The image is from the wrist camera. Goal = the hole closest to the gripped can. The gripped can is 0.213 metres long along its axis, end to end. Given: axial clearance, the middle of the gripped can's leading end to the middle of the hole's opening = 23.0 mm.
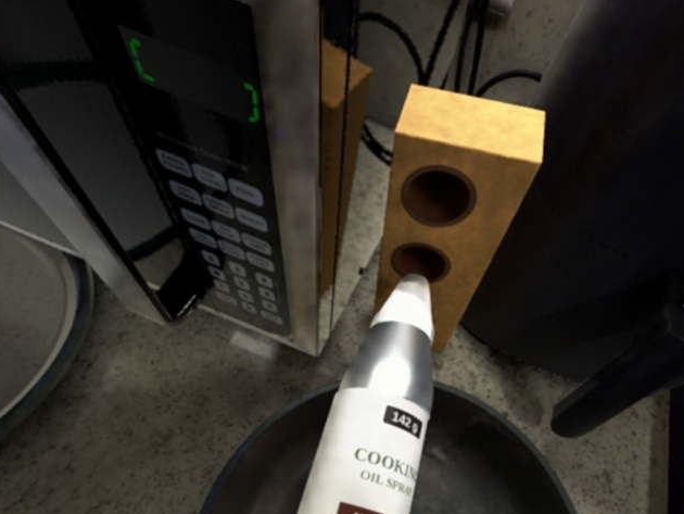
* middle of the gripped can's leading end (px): [415, 280]
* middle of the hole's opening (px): [420, 264]
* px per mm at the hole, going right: 1.4
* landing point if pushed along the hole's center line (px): [421, 255]
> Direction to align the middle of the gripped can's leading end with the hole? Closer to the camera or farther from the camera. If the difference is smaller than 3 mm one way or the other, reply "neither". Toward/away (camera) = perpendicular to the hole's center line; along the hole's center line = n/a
farther
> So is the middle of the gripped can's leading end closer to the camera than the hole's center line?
yes
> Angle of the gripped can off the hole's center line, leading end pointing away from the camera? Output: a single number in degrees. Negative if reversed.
0
